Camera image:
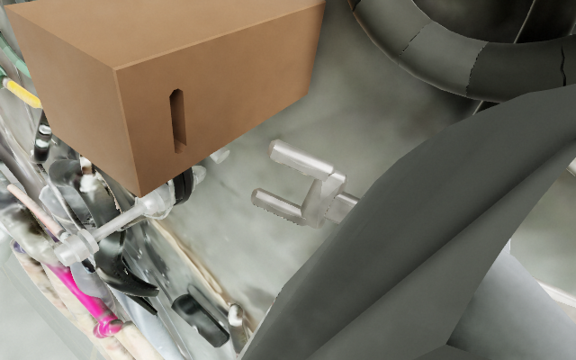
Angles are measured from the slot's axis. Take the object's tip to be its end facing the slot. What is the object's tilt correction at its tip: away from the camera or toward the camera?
The tip needs 18.9° away from the camera.
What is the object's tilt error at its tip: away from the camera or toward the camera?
The tip is off by 18.9° toward the camera.
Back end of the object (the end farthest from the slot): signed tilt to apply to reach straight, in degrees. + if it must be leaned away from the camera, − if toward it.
-18.9°
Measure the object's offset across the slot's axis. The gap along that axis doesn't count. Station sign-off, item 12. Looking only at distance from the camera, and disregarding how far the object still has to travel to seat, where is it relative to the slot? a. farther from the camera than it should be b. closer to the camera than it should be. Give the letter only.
b
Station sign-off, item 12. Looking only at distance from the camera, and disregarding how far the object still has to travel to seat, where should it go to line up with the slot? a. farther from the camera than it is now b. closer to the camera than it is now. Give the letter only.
a
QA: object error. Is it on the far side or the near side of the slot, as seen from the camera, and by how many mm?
Near side, 2.8 mm
